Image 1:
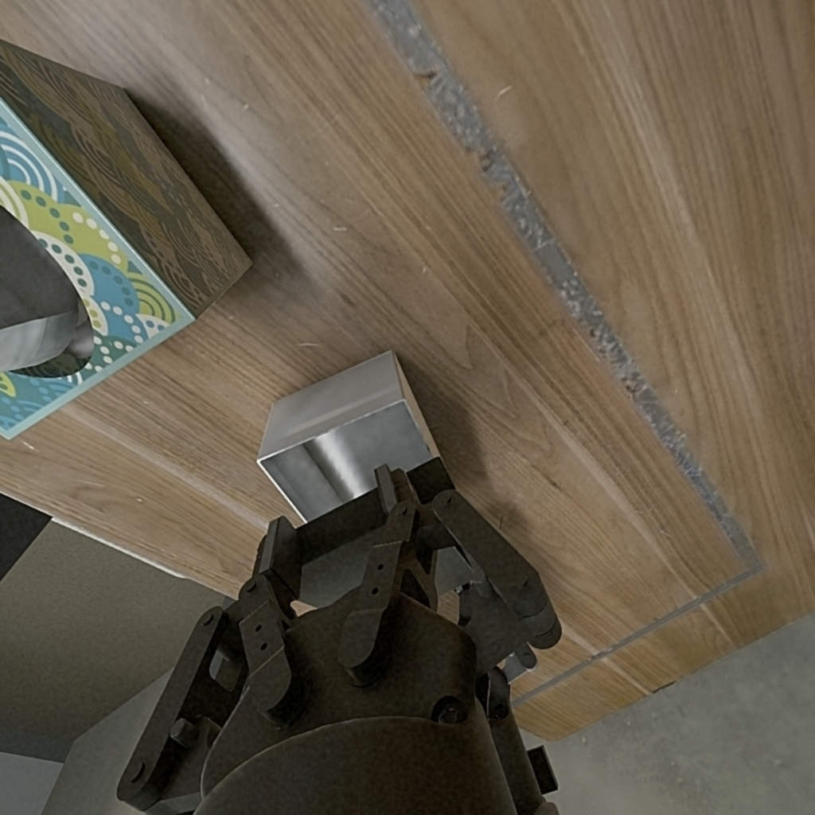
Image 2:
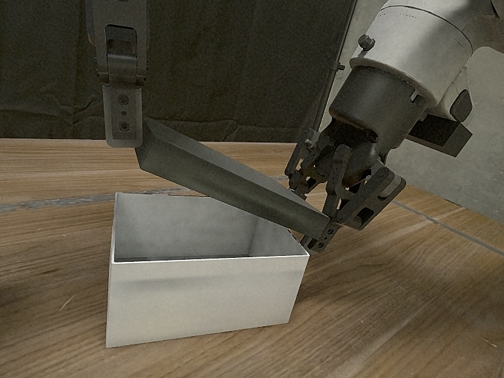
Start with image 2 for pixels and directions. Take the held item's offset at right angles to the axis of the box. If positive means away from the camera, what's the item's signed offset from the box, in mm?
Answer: +8.3 mm

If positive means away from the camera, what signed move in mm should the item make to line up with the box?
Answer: -8.3 mm

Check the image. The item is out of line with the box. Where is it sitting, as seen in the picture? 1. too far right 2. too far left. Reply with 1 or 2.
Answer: 1

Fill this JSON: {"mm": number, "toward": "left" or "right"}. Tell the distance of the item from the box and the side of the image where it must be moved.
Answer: {"mm": 5.5, "toward": "left"}

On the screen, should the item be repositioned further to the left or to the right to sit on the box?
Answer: It should be repositioned further to the left.

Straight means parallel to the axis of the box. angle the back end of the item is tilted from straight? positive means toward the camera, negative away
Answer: -12°

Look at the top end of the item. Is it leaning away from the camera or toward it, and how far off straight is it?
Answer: Away from the camera, 12 degrees

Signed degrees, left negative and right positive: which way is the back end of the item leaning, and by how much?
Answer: +16°

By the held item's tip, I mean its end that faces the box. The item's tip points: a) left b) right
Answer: a
